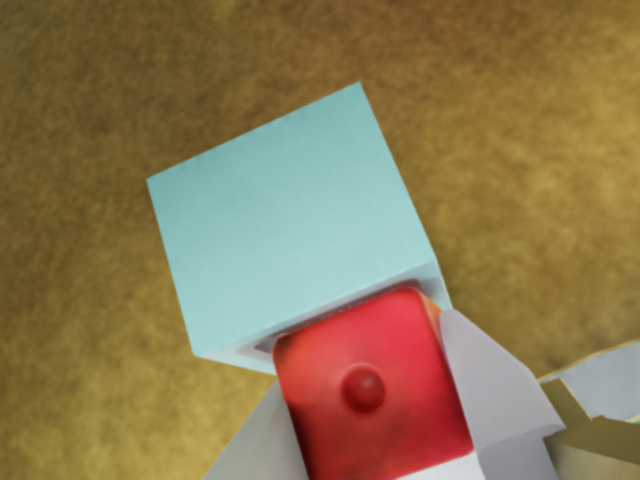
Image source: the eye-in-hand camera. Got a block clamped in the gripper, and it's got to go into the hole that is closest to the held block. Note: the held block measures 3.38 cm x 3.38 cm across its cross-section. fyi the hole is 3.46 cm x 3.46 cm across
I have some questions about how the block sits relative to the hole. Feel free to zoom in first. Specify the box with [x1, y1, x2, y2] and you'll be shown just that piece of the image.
[180, 170, 490, 480]
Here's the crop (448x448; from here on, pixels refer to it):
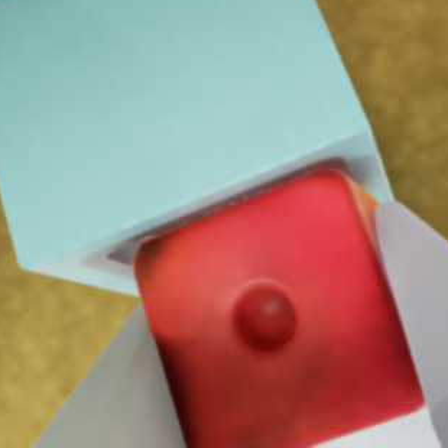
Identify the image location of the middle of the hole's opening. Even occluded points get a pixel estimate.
(234,229)
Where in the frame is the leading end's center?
(258,217)
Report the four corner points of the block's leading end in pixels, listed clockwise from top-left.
(122,245), (333,157), (375,193), (201,262)
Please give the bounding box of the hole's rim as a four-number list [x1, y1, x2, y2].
[100, 166, 346, 278]
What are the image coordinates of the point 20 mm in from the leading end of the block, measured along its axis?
(302,342)
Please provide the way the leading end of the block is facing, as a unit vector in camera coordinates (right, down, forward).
[-0.30, -0.89, 0.35]
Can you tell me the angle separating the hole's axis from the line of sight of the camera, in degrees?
77.9
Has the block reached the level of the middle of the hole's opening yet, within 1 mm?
yes
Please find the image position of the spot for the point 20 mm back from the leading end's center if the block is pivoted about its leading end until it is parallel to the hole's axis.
(305,341)
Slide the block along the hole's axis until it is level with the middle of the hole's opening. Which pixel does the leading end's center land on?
(257,214)
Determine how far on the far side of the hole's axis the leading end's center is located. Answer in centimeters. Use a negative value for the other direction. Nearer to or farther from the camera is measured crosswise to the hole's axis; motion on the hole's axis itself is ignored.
-0.46
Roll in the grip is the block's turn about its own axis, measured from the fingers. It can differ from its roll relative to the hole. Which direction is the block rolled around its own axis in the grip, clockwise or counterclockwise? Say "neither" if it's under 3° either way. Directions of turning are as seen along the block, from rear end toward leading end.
counterclockwise
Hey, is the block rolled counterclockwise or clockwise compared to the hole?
counterclockwise
